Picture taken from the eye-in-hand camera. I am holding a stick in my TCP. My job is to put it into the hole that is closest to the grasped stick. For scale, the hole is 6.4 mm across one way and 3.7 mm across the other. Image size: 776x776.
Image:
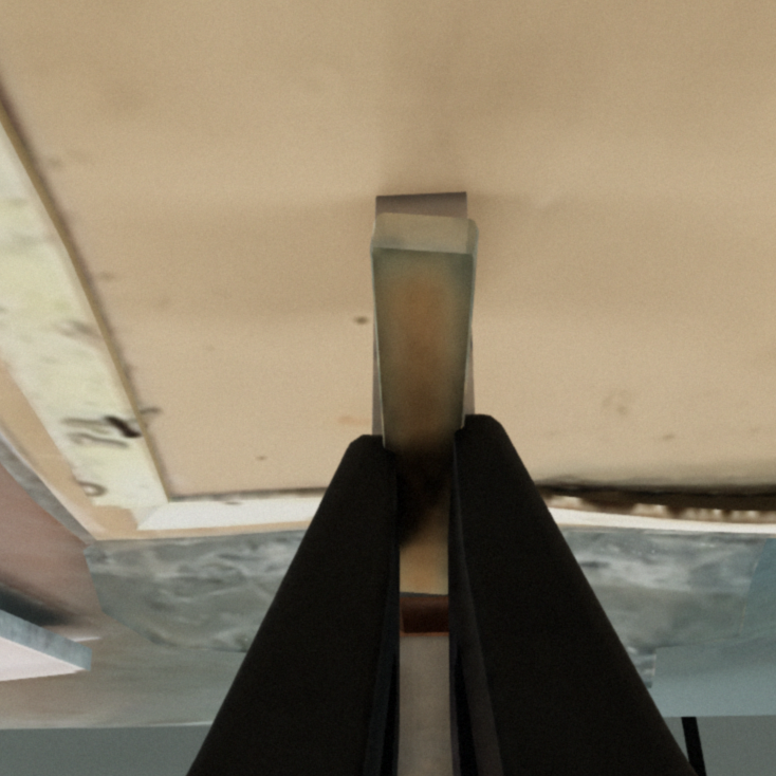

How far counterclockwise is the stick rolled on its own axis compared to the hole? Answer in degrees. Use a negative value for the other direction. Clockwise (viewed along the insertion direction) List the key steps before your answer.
Across its leading end, its midline runs from [394, 579] to [451, 583]
Matched to the hole, that would run from [393, 581] to [451, 581]
So it's rolled about 5° clockwise
Answer: -5

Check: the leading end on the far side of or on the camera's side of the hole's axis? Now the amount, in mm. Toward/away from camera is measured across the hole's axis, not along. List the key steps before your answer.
Leading end at [422, 581], hole at [427, 616]
Gap along the axis ≈ 11.9 mm
Pushed straight in, it lands at [424, 614]
Its miss has a component of 2.0 px away from the camera
Scale that way ≈ 8.74 px/mm
Offset = 2.0 / 8.74 = 0.2 mm
Answer: Far side, 0.2 mm

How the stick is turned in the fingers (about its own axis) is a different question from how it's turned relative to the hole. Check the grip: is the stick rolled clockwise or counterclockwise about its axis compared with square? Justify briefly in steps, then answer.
Across its leading end, its midline runs from [394, 579] to [451, 583]
Square in the fingers, that would run from [393, 581] to [451, 581]
So it's rolled about 5° clockwise
Answer: Clockwise

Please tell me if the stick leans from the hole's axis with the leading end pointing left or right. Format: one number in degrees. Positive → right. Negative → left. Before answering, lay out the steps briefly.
Leading end at [422, 581]
30 mm back along its center line: [424, 391]
If it were straight, that would be at [415, 438]
The difference has a component of 10.4 px right
At about 15.16 px/mm, that's 10.4 / 15.16 = 0.7 mm
Its tail end leans asin(0.7 / 30) = 1° that way, so its leading end points left
Answer: -1

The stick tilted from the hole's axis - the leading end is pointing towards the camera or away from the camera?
Towards

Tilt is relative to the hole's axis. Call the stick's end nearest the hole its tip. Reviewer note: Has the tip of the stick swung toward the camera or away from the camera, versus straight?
The tip has swung 7° toward the camera.
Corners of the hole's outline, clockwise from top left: [398, 601], [455, 600], [456, 632], [398, 633]
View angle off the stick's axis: 25°
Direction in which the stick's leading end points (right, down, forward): [-0.03, 0.49, 0.87]
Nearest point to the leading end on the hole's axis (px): [425, 583]
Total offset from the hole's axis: 0.4 mm
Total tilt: 7°
